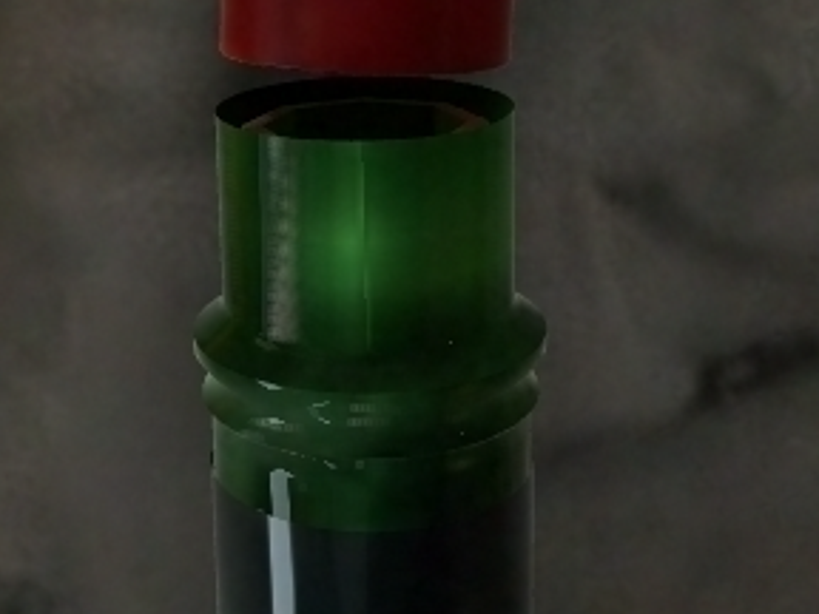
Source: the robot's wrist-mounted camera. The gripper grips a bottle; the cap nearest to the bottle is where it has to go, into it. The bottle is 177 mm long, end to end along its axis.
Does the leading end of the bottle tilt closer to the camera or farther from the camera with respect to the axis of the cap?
closer
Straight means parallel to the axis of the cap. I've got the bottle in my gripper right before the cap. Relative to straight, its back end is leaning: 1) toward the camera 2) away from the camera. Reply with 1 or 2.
2
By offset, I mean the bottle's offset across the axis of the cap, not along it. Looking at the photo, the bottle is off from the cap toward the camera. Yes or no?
Yes
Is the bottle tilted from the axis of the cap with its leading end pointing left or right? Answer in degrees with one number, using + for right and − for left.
-3
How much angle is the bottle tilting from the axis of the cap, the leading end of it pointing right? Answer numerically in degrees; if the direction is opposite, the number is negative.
-3
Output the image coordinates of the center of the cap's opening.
[364, 55]
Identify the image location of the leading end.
[364, 105]
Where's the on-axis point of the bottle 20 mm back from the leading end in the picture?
[369, 356]
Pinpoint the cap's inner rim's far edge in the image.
[365, 39]
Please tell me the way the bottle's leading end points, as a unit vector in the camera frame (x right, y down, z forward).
[-0.03, -0.98, -0.20]
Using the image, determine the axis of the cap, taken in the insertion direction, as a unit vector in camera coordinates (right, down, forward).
[0.03, -0.99, -0.14]
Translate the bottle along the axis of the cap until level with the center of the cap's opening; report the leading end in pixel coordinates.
[365, 69]
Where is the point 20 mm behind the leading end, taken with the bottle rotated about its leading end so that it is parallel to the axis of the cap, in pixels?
[355, 362]
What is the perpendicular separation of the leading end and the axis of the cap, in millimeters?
9.0
